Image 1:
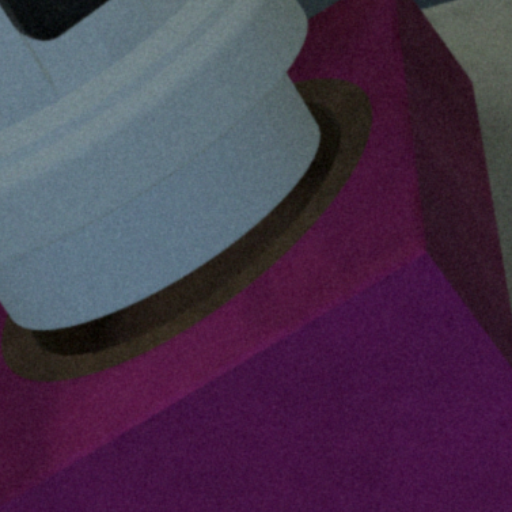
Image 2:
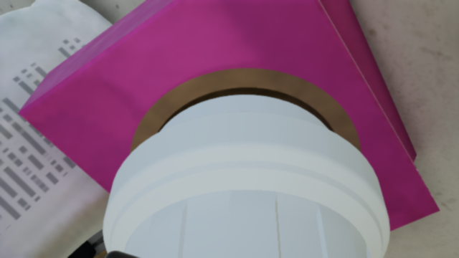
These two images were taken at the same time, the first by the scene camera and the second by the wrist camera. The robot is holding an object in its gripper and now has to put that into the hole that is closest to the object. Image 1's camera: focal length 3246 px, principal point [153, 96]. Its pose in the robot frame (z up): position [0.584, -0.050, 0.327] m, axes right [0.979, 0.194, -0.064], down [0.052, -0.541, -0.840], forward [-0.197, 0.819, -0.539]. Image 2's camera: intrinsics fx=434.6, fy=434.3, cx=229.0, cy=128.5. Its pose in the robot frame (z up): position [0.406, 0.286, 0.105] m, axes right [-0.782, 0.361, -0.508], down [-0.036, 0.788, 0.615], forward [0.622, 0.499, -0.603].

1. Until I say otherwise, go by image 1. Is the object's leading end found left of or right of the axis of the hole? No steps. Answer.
left
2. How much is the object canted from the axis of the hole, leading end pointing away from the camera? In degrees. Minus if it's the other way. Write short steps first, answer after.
If it were straight, the object would be seen about 69° from end-on
It's seen about 72° from end-on
Its tail end leans 72 - 69 = 3° away from the camera, so its leading end points toward the camera
So: -3
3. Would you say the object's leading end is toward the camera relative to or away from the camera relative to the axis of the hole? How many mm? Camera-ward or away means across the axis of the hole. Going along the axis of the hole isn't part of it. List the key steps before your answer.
Image 1: leading end at [163, 220], hole at [183, 225]
Image 2: leading end at [244, 171], hole at [245, 171]
Let g be the gap along the axis, d the offset away from image 1's camera, and s the offset to the right in image 1
s ≈ -2.0 mm
In image 1 it looks 2.6 mm out along the axis: 0.93 g + 0.36 d = 2.6
In image 2 it looks -0.3 mm across the axis (right is positive): 0.74 d - 0.67 s = -0.3
Solving: g = 3.7 mm, d = -2.2 mm
So: toward, 2.2 mm
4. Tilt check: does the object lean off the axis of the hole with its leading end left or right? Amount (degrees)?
left, 5°
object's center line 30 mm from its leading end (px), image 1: [66, 67]
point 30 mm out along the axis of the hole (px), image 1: [75, 84]
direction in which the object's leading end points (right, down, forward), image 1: [0.51, 0.81, 0.28]
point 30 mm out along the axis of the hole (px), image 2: [248, 246]
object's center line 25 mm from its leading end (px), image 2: [245, 240]
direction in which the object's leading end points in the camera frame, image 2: [0.02, -0.64, 0.77]
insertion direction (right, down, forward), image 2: [0.00, -0.56, 0.83]
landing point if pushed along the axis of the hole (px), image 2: [243, 164]
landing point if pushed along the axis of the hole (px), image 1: [176, 237]
